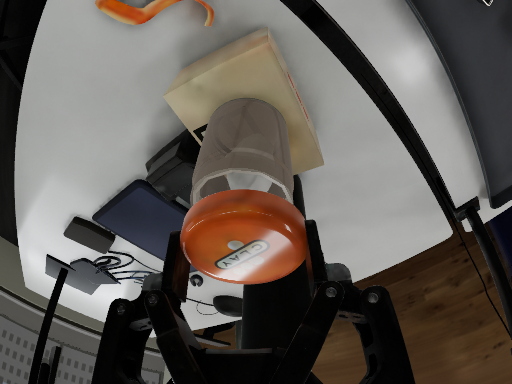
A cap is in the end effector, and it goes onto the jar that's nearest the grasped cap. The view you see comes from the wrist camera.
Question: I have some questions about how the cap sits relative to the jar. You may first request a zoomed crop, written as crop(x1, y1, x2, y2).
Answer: crop(120, 140, 350, 370)
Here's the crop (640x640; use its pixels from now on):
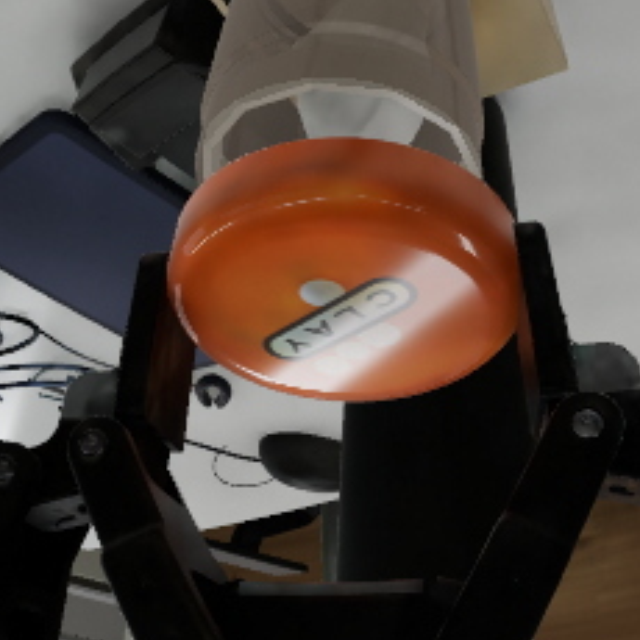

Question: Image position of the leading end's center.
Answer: [347, 264]

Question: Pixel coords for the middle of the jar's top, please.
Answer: [339, 186]

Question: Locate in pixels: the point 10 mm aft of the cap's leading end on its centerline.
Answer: [345, 303]

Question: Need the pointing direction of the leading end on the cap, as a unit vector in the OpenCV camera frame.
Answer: [0.00, -0.67, 0.74]

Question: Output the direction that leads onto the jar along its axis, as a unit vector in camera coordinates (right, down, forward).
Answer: [0.02, -0.73, 0.68]

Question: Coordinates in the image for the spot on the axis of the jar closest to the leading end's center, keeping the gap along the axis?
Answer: [333, 271]

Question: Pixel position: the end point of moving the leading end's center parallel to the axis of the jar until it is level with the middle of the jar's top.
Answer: [352, 179]

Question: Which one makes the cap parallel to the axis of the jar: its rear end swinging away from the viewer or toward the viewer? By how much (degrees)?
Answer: 5° away

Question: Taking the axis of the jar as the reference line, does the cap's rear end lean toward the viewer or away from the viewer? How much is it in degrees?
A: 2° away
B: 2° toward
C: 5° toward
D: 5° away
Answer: C

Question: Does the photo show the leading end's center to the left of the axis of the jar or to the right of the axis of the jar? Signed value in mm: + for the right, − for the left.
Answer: 3

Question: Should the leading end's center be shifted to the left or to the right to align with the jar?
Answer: Left

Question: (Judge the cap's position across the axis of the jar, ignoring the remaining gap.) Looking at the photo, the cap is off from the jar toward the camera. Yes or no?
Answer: Yes

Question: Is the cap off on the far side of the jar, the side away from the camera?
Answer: No

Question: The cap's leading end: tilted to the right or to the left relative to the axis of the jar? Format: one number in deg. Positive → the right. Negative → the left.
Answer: -1
